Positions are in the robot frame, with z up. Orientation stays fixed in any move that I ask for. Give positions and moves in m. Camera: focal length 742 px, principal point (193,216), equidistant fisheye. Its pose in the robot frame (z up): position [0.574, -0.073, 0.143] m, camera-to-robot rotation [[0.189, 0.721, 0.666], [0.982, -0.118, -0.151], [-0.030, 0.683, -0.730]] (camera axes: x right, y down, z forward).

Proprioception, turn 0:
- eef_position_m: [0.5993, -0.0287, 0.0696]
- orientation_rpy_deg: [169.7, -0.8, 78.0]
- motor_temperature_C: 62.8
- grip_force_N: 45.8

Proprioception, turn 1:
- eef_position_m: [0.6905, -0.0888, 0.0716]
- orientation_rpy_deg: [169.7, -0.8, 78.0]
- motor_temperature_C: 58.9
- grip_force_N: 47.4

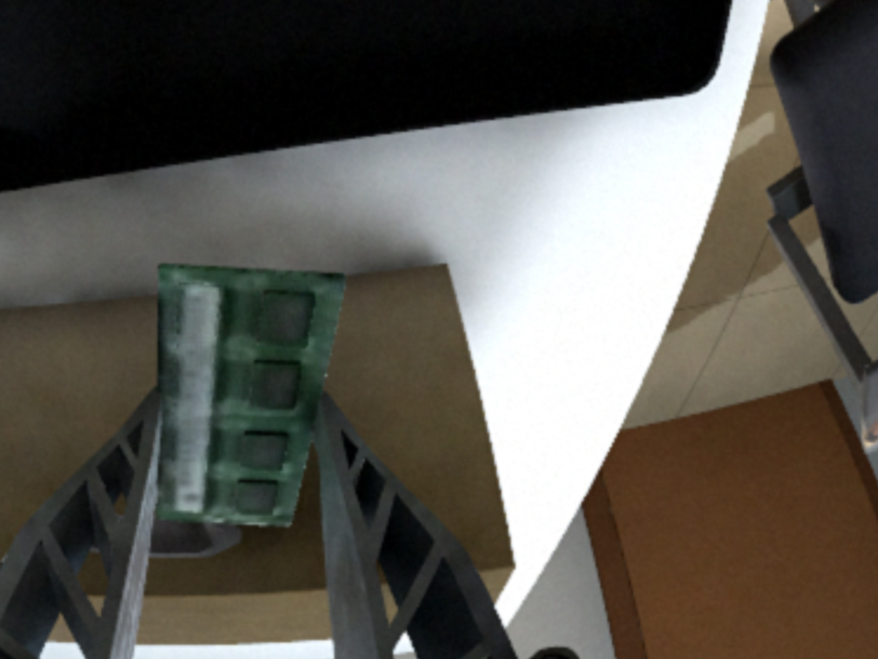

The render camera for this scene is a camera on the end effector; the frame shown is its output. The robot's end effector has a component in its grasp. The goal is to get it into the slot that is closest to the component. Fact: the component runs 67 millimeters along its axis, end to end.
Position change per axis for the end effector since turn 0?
[0.0912, -0.0601, 0.0020]

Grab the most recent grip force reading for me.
47.4 N

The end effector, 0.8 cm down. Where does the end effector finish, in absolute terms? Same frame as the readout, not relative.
[0.6905, -0.0888, 0.0636]

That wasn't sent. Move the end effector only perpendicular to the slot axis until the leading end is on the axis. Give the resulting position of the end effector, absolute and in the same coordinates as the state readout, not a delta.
[0.6905, -0.1078, 0.0681]
